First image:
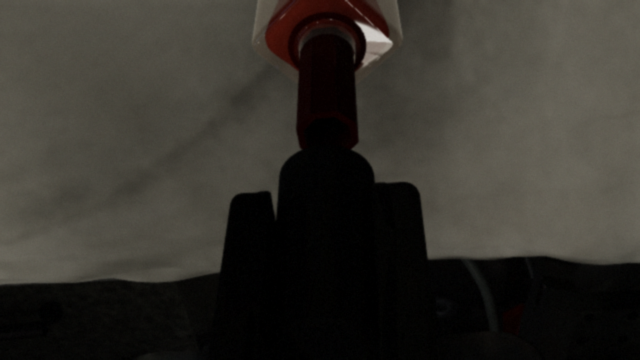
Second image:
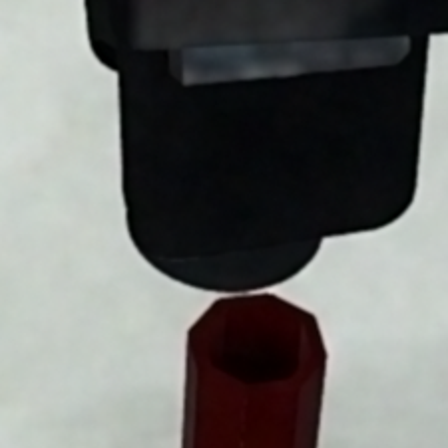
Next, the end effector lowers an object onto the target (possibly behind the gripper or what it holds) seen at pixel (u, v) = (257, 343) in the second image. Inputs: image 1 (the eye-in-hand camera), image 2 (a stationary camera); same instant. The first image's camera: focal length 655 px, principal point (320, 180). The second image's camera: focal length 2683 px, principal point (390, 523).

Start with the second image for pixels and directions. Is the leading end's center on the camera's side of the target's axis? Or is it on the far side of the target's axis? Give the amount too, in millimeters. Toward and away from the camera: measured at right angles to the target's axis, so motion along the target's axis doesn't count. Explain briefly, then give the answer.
The second image: leading end at (225, 221), target at (257, 343)
The first image: leading end at (326, 179), target at (327, 135)
Let g be the gap along the axis, d the offset away from the second image's camera, and s the offset to the right in the second image
s ≈ -3.5 mm
In the second image it looks 10.0 mm out along the axis: 0.66 g + 0.75 d + 0.01 s = 10.0
In the first image it looks -0.2 mm across the axis (right is positive): 0.99 d - 0.14 s = -0.2
Solving: g = 16.0 mm, d = -0.7 mm
=> Camera's side, 0.7 mm
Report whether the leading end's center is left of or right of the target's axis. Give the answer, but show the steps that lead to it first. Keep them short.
Leading end at (225, 221), target at (257, 343)
Gap along the axis ≈ 16.1 mm
Pushed straight on, it lands at (217, 346)
Its miss has a component of 39.3 px left
Scale that way ≈ 11.23 px/mm
Offset = 39.3 / 11.23 = 3.5 mm
=> Left
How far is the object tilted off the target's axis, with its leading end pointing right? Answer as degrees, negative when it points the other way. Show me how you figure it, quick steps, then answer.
Leading end at (225, 221)
10 mm back along its center line: (232, 137)
If it were straight, that would be at (230, 136)
The difference has a component of 1.7 px right
At about 12.31 px/mm, that's 1.7 / 12.31 = 0.1 mm
Its rear end leans asin(0.1 / 10) = 1° that way, so its leading end points left
=> -1
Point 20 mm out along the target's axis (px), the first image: (328, 209)
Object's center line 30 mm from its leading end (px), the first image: (327, 325)
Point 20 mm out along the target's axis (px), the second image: (270, 186)
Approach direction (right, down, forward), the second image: [-0.09, 0.61, 0.79]
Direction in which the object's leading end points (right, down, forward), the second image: [-0.11, 0.60, 0.79]
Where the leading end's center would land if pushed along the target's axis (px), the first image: (326, 121)
